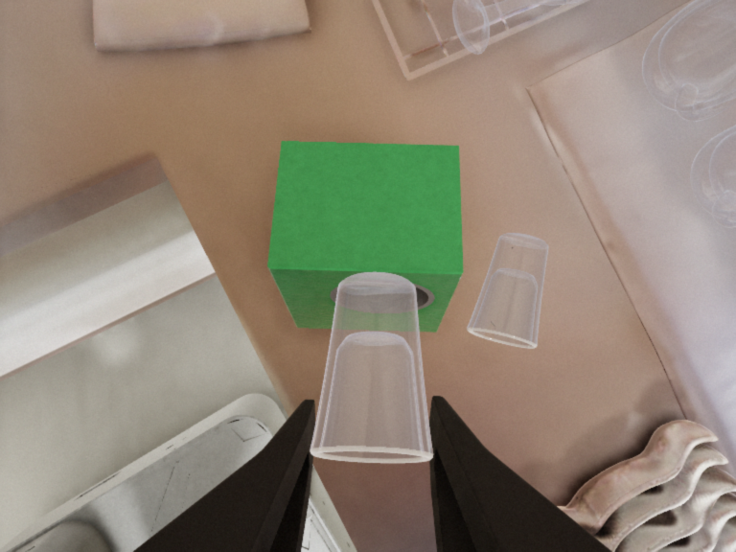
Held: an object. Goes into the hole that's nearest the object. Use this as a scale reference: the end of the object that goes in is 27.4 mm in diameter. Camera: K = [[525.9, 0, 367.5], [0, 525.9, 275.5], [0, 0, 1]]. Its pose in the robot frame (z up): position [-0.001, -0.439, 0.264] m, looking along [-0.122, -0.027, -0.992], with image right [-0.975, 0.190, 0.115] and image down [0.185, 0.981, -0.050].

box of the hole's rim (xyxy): [336, 281, 428, 312]
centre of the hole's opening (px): (382, 298)

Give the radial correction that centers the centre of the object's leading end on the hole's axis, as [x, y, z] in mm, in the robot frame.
[-2.6, 5.6, -14.4]
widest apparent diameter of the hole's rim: 92 px
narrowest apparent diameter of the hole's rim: 30 px
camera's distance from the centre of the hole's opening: 18.0 cm
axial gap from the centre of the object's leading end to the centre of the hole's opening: 2 mm
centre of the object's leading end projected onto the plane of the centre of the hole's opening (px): (377, 281)
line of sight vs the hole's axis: 71°

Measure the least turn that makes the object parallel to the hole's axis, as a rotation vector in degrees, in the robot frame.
[-3, 1, 1]
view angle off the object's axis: 67°
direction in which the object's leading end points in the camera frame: [0.04, -0.91, 0.41]

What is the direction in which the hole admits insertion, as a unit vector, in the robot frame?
[-0.25, -0.92, -0.31]

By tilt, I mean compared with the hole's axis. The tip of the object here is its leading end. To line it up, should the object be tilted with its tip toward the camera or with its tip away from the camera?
Tilt it 3° with its tip toward the camera.

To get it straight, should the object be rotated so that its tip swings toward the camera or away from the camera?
Toward the camera
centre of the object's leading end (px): (376, 286)

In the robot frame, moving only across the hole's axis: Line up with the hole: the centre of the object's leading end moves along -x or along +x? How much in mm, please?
-x, 3 mm

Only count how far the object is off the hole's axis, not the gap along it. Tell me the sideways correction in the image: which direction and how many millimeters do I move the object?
Right, 2 mm

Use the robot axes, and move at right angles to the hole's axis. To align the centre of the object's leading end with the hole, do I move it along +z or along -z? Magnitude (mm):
-z, 14 mm

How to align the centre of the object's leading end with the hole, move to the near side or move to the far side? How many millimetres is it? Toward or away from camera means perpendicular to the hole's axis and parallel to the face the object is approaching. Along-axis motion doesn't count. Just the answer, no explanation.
far side, 16 mm

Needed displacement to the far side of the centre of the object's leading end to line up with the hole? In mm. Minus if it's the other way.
+16
